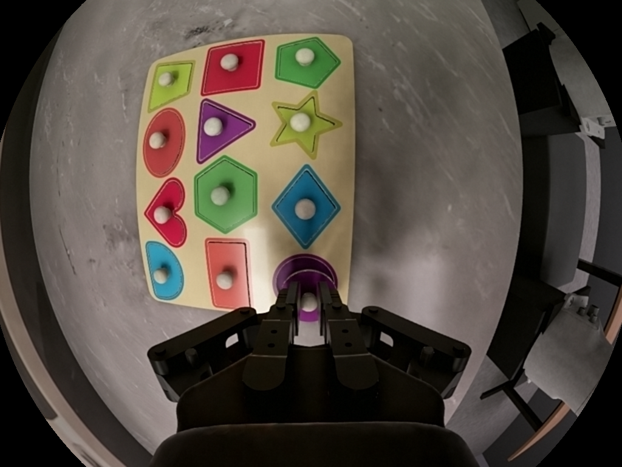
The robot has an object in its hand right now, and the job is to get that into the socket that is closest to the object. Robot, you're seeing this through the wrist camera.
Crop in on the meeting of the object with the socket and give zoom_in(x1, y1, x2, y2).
zoom_in(260, 240, 390, 370)
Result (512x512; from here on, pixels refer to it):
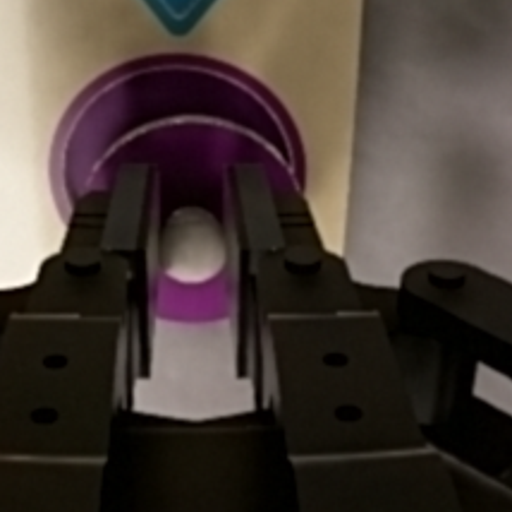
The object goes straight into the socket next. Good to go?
No. Tilt the object's back end 2° away from the camera, pivoting on its leading end. Move the object 3.2 mm left and 7.9 mm toward the camera. Then guide it straight in.
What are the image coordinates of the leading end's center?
(192, 220)
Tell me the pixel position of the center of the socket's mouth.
(177, 177)
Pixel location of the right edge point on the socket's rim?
(291, 181)
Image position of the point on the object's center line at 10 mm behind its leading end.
(191, 244)
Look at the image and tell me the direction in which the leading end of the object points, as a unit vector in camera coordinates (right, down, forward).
[0.00, -0.16, 0.99]
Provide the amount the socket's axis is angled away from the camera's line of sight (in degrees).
25
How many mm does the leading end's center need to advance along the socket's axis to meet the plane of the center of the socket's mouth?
2.2 mm
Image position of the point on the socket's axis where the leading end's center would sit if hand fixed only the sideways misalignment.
(176, 182)
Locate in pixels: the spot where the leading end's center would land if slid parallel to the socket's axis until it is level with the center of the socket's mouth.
(192, 215)
